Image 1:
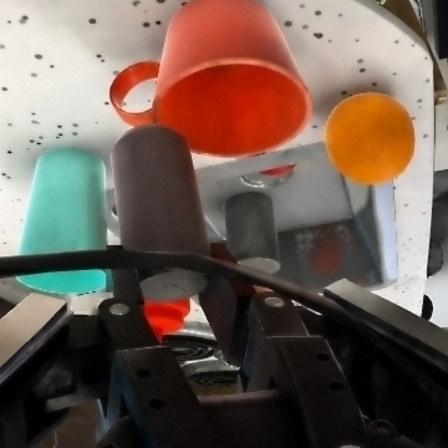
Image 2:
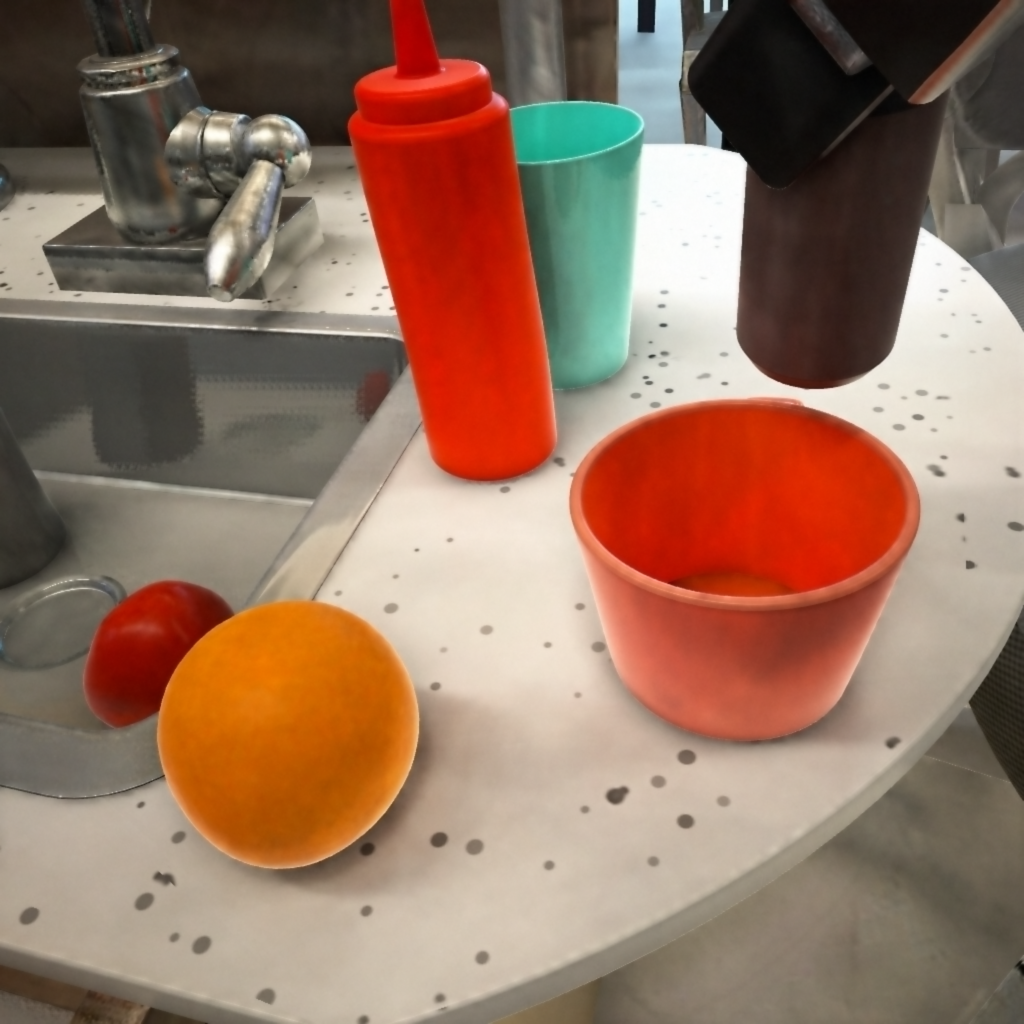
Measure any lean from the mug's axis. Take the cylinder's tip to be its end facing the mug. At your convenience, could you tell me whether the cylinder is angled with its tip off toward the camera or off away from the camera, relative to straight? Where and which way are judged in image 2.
Away

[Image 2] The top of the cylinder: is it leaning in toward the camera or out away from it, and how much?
In toward the camera, 9 degrees

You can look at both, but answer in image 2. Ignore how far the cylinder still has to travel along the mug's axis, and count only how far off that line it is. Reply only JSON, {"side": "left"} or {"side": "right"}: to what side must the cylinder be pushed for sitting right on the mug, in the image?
{"side": "left"}

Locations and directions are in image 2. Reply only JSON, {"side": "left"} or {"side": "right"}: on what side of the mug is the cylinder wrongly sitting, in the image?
{"side": "right"}

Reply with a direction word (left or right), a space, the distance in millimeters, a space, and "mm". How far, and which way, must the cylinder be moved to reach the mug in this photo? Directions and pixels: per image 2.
left 10 mm

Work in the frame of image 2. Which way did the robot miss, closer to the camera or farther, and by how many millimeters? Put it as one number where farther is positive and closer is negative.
+28 mm

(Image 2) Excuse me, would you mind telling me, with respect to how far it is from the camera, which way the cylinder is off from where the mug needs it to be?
Too far from the camera
